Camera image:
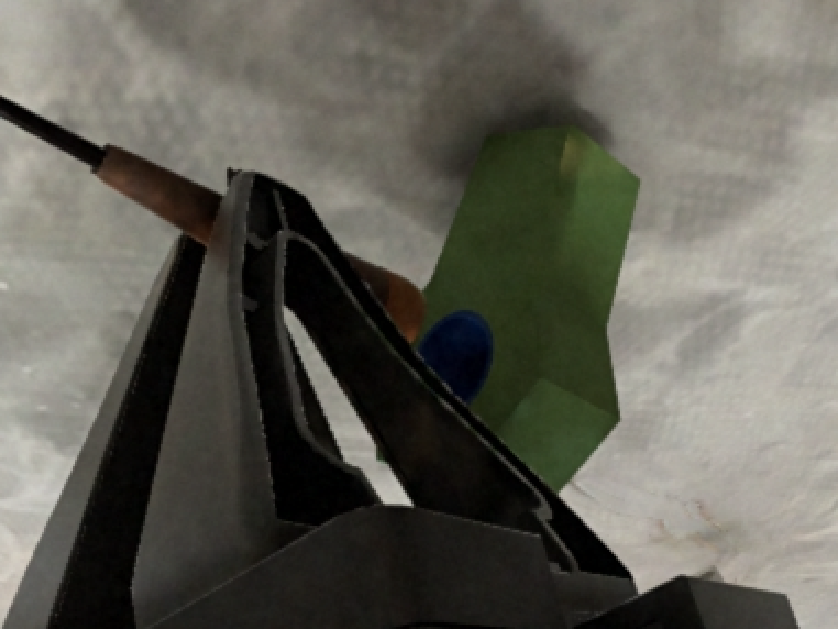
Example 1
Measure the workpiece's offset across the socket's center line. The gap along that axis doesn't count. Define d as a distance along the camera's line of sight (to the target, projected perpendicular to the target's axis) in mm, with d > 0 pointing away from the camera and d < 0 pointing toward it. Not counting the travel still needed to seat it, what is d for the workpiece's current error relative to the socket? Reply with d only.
3.7
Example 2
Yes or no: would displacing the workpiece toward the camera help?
Yes
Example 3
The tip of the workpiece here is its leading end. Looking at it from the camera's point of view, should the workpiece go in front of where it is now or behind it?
front
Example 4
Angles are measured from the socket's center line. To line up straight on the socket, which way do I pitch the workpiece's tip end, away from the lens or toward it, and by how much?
Toward the lens, 3°
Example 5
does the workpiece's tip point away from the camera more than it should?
yes
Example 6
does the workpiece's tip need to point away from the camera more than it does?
no
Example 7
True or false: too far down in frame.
False
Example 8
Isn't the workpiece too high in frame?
Yes
